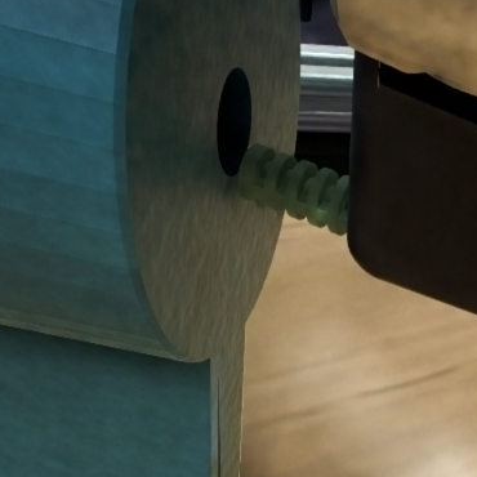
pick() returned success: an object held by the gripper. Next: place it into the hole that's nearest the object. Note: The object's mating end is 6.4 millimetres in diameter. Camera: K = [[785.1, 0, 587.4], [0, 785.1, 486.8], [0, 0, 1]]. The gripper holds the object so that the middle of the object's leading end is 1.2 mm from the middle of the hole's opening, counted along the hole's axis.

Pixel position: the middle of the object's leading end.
(250, 171)
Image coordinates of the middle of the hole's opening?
(235, 123)
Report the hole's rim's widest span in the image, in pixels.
110 px
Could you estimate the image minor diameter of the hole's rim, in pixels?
34 px
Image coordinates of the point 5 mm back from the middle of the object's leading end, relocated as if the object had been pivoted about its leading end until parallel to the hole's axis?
(301, 183)
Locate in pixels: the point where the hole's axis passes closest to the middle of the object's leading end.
(247, 126)
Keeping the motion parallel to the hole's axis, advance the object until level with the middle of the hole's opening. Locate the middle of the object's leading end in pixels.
(238, 168)
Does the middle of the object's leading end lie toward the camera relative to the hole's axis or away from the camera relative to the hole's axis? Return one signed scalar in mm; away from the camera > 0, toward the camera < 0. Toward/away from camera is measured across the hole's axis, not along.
2.4
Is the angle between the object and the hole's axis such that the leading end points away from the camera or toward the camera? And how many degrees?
Away, 6°
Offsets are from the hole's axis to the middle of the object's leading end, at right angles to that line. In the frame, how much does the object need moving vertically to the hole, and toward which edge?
4.0 mm, toward the top edge
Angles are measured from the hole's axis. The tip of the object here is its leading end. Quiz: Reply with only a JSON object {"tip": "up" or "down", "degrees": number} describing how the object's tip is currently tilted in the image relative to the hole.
{"tip": "up", "degrees": 7}
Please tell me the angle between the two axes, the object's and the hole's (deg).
9°
